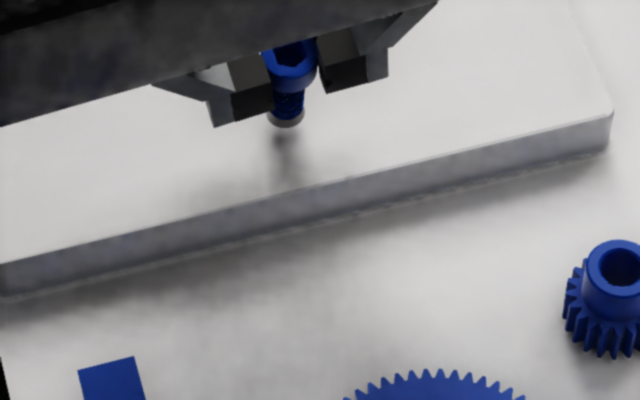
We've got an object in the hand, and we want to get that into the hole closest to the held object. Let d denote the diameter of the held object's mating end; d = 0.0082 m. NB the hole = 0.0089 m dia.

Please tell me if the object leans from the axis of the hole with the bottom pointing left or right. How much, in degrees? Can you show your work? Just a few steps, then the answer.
Bottom at (285, 105)
20 mm back along its center line: (288, 68)
If it were straight, that would be at (283, 52)
The difference has a component of 4.3 px right
At about 4.44 px/mm, that's 4.3 / 4.44 = 1.0 mm
Its top leans asin(1.0 / 20) = 3° that way, so its bottom points left
Final answer: 3° left
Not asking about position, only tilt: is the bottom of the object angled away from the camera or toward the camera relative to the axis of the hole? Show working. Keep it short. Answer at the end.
Bottom at (285, 105)
20 mm back along its center line: (288, 68)
If it were straight, that would be at (283, 52)
The difference has a component of 14.4 px toward the camera
At about 3.53 px/mm, that's 14.4 / 3.53 = 4.1 mm
Its top leans asin(4.1 / 20) = 12° that way, so its bottom points away from the camera
Final answer: away
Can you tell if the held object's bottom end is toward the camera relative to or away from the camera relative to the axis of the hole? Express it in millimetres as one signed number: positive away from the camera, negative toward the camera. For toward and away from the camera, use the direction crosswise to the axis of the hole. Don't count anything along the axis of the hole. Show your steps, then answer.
Bottom at (285, 105), hole at (285, 112)
Gap along the axis ≈ 4.9 mm
Pushed straight in, it lands at (286, 117)
Its miss has a component of 5.5 px toward the camera
Scale that way ≈ 3.43 px/mm
Offset = 5.5 / 3.43 = 1.6 mm
Final answer: -1.6
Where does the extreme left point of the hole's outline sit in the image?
(266, 112)
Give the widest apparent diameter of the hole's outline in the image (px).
38
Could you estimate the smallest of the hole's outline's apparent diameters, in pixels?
31
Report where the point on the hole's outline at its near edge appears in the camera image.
(285, 127)
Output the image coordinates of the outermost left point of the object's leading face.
(268, 105)
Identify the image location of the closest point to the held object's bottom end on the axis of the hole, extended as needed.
(284, 99)
